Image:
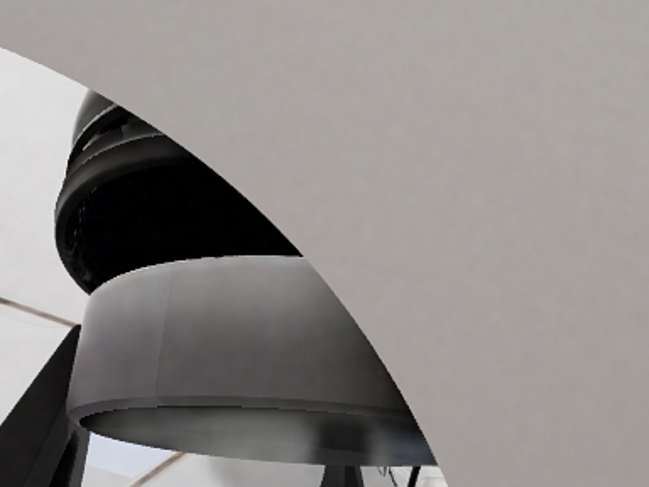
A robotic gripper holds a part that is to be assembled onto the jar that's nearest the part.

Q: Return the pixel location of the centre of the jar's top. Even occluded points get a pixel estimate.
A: x=208, y=264
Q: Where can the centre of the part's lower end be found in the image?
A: x=296, y=329
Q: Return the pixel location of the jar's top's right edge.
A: x=361, y=279
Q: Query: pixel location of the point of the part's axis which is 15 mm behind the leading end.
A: x=290, y=430
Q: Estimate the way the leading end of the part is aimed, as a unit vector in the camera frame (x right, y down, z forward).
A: [0.06, -0.88, 0.48]
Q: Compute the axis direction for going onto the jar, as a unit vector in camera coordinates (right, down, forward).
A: [0.05, -0.71, 0.70]
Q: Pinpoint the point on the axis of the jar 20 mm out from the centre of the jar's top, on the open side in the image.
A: x=192, y=361
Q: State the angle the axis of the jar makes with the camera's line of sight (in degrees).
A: 54°
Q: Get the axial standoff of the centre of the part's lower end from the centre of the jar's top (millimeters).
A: 18.6 mm
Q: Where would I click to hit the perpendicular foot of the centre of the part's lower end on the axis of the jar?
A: x=193, y=353
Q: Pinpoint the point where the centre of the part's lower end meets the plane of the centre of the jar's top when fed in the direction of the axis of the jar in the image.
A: x=300, y=237
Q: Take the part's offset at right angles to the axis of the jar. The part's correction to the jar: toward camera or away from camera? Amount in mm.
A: Away from camera, 10.8 mm.
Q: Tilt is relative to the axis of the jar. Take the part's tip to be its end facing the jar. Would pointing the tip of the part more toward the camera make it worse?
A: Yes
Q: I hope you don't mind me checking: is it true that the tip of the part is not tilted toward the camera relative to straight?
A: No
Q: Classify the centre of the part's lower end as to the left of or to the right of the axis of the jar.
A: right
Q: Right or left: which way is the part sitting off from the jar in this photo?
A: right
